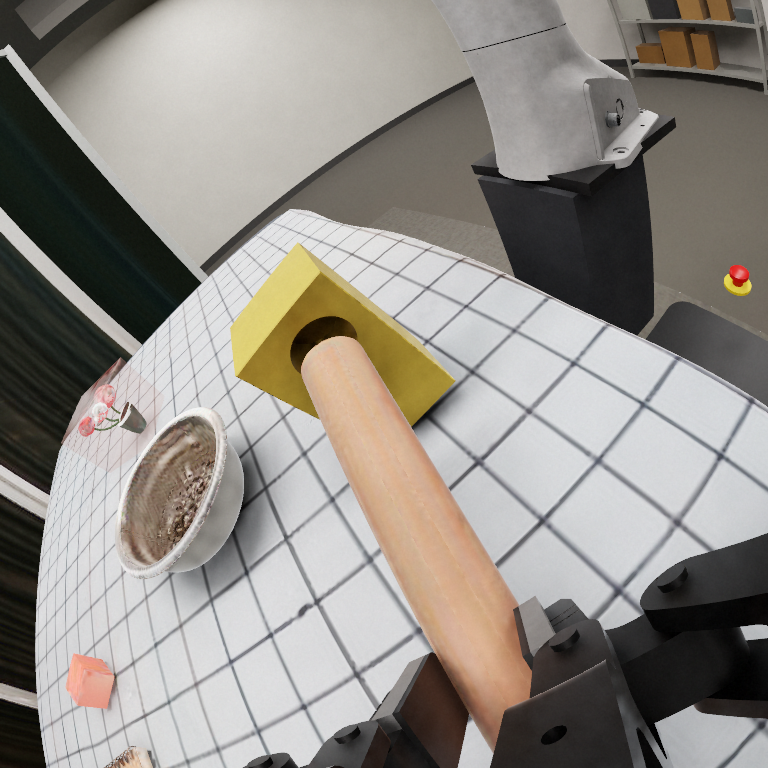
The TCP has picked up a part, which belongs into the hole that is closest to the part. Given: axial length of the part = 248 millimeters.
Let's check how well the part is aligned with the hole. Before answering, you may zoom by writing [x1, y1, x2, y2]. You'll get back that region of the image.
[150, 260, 500, 610]
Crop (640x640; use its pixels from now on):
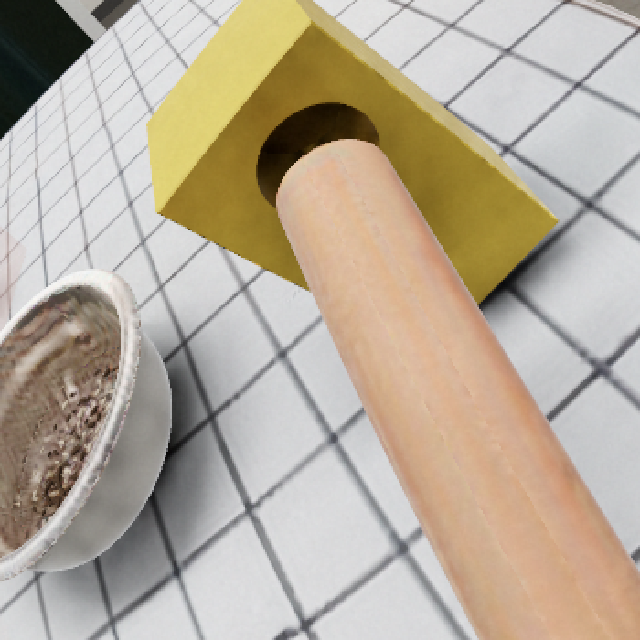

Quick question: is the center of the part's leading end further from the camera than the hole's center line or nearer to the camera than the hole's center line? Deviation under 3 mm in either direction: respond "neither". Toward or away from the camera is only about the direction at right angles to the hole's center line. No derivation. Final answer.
Nearer

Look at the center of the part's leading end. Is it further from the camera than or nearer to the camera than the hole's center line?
Nearer

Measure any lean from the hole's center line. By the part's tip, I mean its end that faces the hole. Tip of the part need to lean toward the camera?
No

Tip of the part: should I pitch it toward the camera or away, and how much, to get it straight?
Away, 13°
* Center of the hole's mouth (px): (319, 161)
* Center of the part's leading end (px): (328, 180)
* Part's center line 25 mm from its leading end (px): (370, 262)
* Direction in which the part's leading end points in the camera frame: [-0.42, -0.70, 0.58]
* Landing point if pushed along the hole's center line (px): (308, 142)
